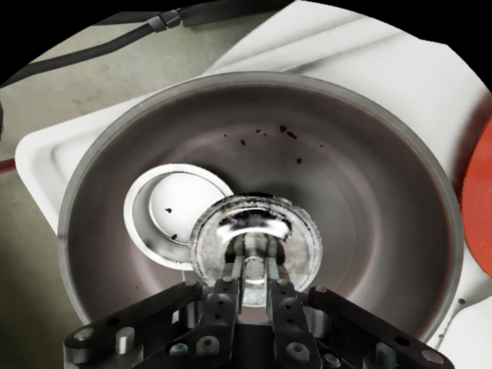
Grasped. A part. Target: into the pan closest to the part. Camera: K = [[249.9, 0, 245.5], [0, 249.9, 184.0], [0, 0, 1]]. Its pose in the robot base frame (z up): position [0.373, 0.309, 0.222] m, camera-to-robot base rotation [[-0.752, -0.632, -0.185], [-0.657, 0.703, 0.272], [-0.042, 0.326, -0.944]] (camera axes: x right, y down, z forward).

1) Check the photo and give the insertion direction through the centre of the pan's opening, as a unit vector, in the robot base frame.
[0.00, 0.00, -1.00]
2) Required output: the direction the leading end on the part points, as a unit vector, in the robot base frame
[0.00, 0.00, -1.00]
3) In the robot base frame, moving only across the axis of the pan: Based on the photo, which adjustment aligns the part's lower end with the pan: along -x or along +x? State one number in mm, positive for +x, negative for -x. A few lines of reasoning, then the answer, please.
Move right ≈ -0.2 mm, along [-0.76, -0.66, 0.00]
Move farther from the camera ≈ 32.5 mm, along [-0.66, 0.76, 0.00]
x: -0.2 × -0.76 + 32.5 × -0.66 = -21.3 mm
So: -21.3
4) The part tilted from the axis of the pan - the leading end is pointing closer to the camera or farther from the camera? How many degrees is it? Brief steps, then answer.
Leading end at [254, 253]
10 mm back along its center line: [254, 261]
If it were straight, that would be at [254, 261]
The difference has a component of 0.0 px closer to the camera
At about 1.22 px/mm, that's 0.0 / 1.22 = 0.0 mm
Its tail end leans asin(0.0 / 10) = 0° that way
So: 0°
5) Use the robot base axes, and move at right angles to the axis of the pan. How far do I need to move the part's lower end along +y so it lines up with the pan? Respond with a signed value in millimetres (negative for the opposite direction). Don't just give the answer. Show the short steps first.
Move right ≈ -0.2 mm, along [-0.76, -0.66, 0.00]
Move farther from the camera ≈ 32.5 mm, along [-0.66, 0.76, 0.00]
y: -0.2 × -0.66 + 32.5 × 0.76 = 24.8 mm
So: 24.8
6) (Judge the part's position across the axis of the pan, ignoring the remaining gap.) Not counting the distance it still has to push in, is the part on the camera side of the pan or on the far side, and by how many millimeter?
On the camera side, 32.5 mm.
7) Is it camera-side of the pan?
Yes.
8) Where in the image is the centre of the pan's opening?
[253, 286]
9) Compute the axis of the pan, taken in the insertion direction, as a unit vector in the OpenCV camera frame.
[0.04, -0.33, 0.94]
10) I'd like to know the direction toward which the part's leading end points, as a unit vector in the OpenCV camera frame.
[0.04, -0.33, 0.94]
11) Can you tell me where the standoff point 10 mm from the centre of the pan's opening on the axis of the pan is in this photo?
[253, 295]
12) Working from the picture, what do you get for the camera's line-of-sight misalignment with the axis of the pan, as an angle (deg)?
41
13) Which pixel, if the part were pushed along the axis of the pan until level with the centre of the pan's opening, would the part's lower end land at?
[254, 250]
